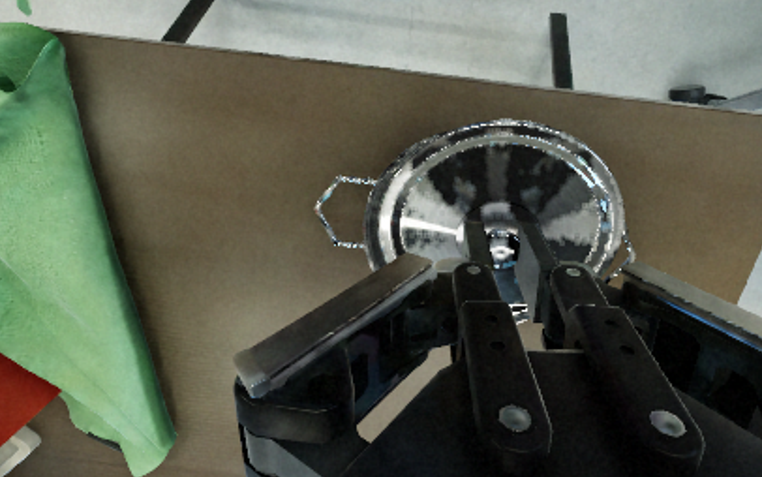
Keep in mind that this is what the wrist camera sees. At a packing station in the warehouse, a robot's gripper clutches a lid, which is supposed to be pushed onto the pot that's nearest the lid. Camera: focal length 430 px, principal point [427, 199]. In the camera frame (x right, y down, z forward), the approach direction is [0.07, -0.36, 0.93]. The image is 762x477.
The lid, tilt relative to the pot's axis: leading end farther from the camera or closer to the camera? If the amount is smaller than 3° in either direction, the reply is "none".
closer

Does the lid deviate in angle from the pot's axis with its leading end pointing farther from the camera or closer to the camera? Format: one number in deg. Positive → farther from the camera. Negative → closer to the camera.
-9

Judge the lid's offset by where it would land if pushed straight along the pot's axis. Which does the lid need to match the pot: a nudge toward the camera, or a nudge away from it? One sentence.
It needs a nudge away from the camera.

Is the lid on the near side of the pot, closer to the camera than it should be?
Yes

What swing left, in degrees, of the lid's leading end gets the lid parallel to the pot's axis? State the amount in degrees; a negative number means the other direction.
1

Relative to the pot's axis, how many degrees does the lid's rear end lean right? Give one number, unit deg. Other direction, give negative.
-1

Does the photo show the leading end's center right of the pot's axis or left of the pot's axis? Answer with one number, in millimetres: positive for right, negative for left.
10.4

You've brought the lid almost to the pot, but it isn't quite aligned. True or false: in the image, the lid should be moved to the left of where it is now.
True

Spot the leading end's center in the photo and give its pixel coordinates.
[497, 233]

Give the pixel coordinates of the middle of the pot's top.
[473, 239]

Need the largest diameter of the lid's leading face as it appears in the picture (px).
245 px

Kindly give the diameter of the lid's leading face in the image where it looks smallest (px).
199 px

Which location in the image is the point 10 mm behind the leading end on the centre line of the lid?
[499, 247]

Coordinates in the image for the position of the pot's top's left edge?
[364, 251]

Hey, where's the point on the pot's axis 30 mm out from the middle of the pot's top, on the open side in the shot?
[476, 274]

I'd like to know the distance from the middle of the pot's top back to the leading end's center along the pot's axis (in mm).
10.0 mm

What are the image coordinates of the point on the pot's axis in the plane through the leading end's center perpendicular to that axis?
[474, 249]

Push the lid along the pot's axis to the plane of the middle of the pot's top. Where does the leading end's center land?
[495, 223]

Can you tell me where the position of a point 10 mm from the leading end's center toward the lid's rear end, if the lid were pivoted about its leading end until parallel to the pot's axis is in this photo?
[499, 244]
